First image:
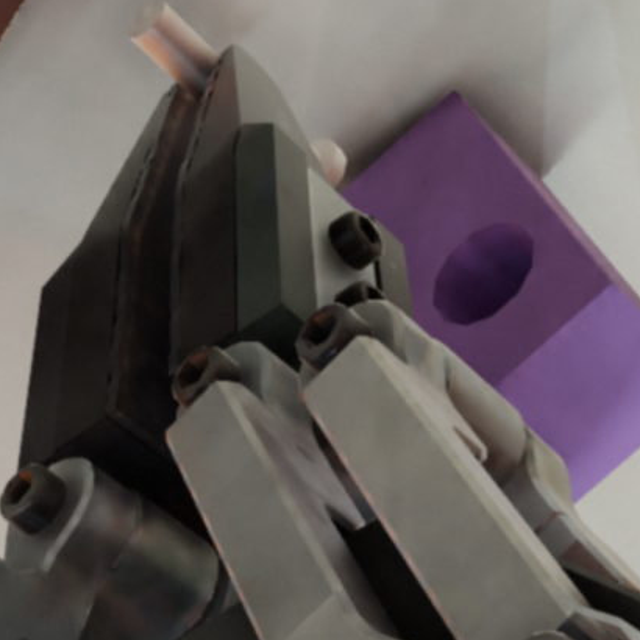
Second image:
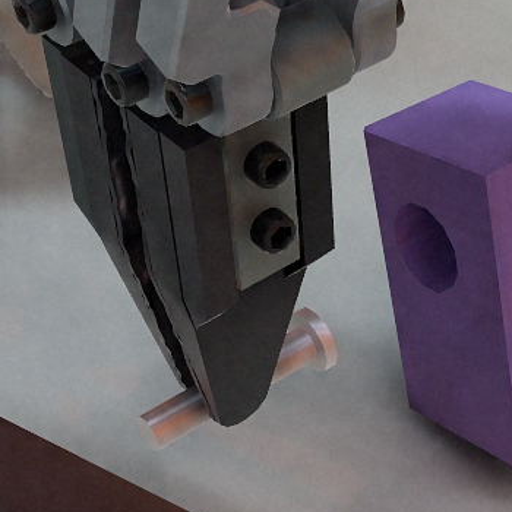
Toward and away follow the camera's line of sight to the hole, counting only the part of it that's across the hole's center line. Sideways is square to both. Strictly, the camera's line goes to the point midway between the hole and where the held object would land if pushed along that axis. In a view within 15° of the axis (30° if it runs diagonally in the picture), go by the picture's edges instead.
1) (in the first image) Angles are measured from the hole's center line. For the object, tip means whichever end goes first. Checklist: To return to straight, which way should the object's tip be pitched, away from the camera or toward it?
The tip should be pitched 2.6° away from the camera.

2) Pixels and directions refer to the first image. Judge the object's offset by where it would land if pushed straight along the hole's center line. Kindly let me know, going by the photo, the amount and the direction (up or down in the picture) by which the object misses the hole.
Down, 6 mm

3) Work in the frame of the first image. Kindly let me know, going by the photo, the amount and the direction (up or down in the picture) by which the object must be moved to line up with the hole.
Up, 6 mm

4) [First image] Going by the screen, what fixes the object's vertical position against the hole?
Bring it higher

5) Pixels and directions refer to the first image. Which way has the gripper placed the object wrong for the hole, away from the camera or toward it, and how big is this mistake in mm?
Away from the camera, 2 mm.
